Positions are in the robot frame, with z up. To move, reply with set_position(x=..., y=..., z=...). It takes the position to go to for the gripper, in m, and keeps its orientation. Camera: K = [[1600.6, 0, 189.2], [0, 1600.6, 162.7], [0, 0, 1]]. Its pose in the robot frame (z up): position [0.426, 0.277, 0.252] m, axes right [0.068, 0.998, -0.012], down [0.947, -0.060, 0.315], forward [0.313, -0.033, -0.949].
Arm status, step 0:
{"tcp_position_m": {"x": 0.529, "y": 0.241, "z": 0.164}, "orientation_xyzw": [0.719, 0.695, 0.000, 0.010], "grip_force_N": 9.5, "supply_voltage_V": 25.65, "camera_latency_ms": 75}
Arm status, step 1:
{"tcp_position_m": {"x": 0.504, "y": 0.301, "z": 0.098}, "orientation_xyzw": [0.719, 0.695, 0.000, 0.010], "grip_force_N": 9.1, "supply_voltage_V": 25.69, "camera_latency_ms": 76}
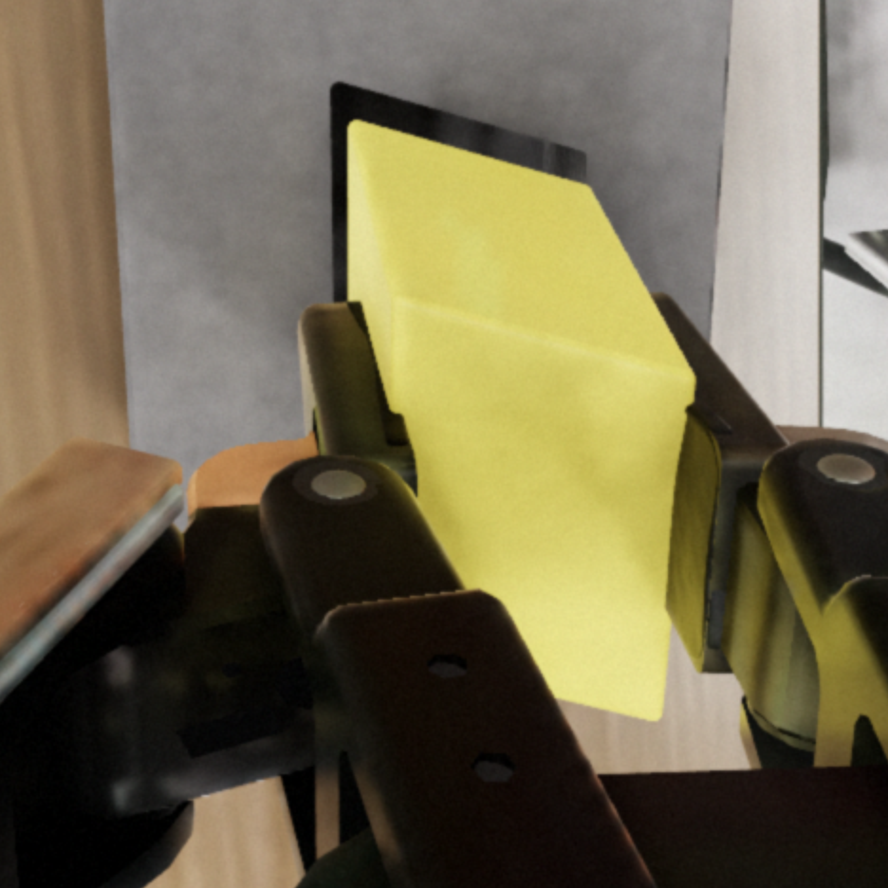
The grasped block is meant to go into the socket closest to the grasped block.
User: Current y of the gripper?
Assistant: 0.301 m

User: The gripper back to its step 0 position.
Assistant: set_position(x=0.529, y=0.241, z=0.164)

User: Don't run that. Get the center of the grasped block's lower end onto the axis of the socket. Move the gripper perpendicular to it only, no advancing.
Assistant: set_position(x=0.504, y=0.301, z=0.098)

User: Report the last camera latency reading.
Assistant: 76 ms

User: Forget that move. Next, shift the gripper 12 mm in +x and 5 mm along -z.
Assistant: set_position(x=0.516, y=0.301, z=0.093)
